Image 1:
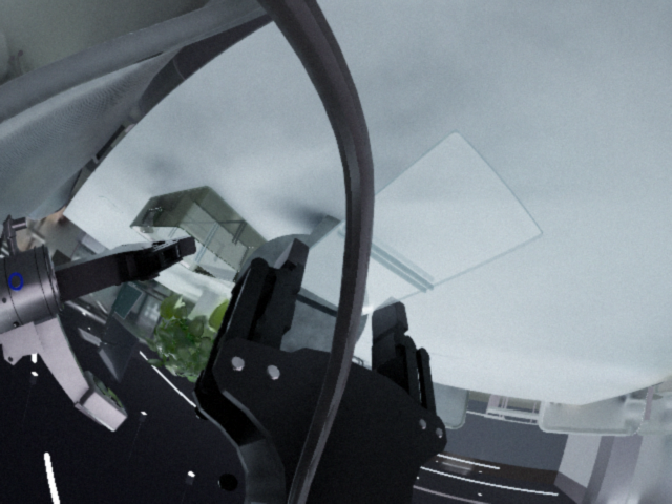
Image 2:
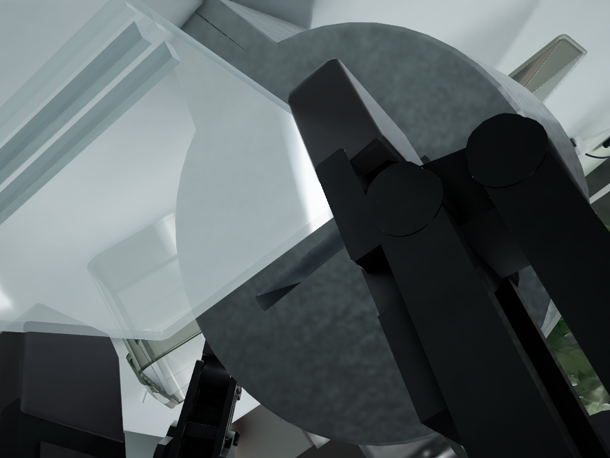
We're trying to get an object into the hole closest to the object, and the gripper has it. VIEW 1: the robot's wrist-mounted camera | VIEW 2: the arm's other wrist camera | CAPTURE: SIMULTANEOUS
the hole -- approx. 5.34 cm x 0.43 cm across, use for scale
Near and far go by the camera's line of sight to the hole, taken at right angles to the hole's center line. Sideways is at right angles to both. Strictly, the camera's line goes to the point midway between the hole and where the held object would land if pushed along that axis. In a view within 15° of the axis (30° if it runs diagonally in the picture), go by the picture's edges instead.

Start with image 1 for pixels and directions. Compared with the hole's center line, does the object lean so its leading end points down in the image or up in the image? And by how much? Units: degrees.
0°

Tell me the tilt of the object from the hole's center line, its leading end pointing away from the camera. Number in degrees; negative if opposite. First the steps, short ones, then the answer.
If it were straight, the object would be seen about 19° from end-on
It's seen about 35° from end-on
Its tail end leans 35 - 19 = 16° away from the camera, so its leading end points towards the camera
So: -16

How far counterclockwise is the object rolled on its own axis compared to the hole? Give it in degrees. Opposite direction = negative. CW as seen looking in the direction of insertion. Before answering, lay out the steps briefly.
Across its leading end, its midline runs from (281, 273) to (357, 316)
Matched to the hole, that would run from (281, 274) to (357, 315)
So it's rolled about 1° clockwise
So: -1

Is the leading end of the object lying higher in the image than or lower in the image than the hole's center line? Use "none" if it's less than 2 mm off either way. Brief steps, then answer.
Leading end at (321, 296), hole at (305, 300)
Gap along the axis ≈ 33.8 mm
Pushed straight in, it lands at (306, 303)
Its miss has a component of 3.9 px down in the image
Scale that way ≈ 1.53 px/mm
Offset = 3.9 / 1.53 = 2.5 mm
So: lower
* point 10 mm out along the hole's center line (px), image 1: (308, 298)
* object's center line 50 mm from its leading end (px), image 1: (381, 262)
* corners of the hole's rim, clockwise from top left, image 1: (269, 280), (341, 313), (339, 319), (266, 285)
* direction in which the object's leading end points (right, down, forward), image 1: [-0.54, 0.39, 0.75]
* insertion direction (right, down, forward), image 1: [-0.33, 0.29, 0.90]
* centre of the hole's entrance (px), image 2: (338, 239)
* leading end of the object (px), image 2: (266, 261)
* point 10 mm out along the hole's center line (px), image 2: (317, 244)
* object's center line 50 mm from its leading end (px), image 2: (26, 195)
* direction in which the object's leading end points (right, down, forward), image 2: [0.47, 0.18, 0.86]
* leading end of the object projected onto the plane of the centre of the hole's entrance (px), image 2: (349, 240)
